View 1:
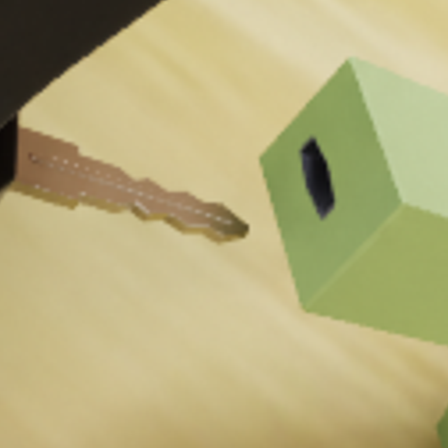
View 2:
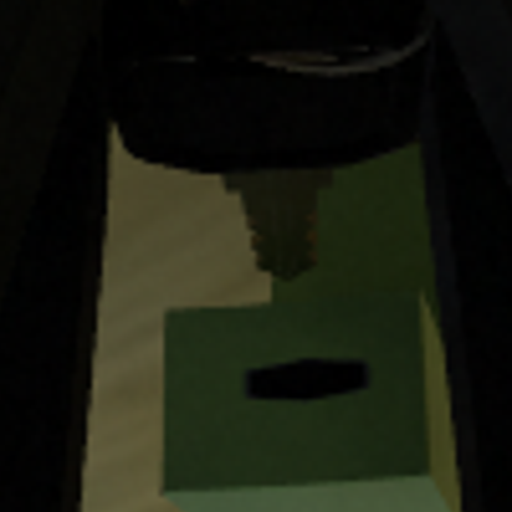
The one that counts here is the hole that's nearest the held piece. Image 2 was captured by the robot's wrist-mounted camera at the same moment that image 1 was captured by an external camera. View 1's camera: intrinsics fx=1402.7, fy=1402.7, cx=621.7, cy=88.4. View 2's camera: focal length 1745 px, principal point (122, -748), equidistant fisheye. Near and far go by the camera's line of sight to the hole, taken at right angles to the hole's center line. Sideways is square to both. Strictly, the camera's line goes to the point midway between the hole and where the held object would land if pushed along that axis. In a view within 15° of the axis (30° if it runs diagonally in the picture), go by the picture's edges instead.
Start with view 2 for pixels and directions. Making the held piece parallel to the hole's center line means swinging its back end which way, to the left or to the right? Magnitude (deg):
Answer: left, 9°
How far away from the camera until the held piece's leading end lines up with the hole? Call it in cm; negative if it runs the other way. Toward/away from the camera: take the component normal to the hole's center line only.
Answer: -0.82
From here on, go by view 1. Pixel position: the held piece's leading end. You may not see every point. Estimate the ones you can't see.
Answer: (246, 232)
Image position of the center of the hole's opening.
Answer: (317, 176)
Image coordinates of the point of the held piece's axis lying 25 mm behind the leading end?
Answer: (3, 154)
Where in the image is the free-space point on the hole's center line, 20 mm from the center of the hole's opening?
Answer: (143, 119)
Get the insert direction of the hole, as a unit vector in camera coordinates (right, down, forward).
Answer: [0.65, 0.31, 0.70]
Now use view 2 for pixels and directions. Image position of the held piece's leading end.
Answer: (287, 273)
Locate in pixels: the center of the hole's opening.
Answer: (306, 380)
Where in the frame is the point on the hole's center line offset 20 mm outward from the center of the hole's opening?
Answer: (260, 313)
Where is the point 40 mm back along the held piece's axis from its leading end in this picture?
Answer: (263, 36)
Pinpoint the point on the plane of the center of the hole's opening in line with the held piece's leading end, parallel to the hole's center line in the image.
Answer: (293, 282)
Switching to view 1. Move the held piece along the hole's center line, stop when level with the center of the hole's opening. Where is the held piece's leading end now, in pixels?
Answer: (268, 238)
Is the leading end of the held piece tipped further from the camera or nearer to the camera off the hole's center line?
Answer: nearer
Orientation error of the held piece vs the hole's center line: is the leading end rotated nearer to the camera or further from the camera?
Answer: nearer
